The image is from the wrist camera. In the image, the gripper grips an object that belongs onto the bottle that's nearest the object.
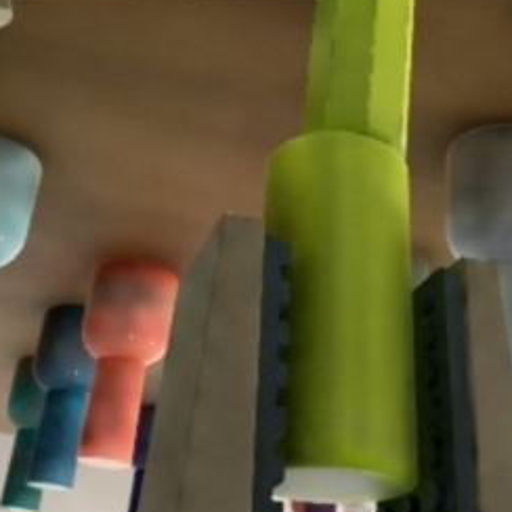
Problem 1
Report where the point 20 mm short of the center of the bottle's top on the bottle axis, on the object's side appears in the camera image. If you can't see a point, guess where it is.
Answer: (341, 309)

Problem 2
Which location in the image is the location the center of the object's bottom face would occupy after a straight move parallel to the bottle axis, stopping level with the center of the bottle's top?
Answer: (338, 143)

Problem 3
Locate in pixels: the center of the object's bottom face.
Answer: (336, 166)

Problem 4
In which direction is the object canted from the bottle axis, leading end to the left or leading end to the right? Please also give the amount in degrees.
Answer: left, 3°

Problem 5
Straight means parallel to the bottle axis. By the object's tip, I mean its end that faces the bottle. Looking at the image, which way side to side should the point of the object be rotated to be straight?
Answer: Right

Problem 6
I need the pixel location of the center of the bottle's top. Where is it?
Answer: (353, 150)

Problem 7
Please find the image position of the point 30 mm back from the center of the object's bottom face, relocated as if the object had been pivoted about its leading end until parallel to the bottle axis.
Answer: (315, 423)

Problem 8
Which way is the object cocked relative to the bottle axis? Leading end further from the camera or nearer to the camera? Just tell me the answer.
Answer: further

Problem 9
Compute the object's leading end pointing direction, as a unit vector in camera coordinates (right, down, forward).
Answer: [0.04, -0.85, 0.52]

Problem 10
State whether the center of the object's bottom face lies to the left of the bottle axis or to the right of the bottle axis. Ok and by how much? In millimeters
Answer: left, 1.9 mm

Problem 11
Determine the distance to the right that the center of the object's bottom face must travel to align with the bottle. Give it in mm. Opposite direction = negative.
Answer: 1.9

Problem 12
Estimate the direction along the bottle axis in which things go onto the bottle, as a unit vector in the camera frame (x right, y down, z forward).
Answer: [0.09, -0.88, 0.47]

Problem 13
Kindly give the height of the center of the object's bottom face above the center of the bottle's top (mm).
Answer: 3.1 mm

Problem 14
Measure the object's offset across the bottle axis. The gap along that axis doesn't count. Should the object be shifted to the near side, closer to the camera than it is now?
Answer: No

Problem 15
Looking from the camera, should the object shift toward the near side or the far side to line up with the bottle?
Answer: Far side
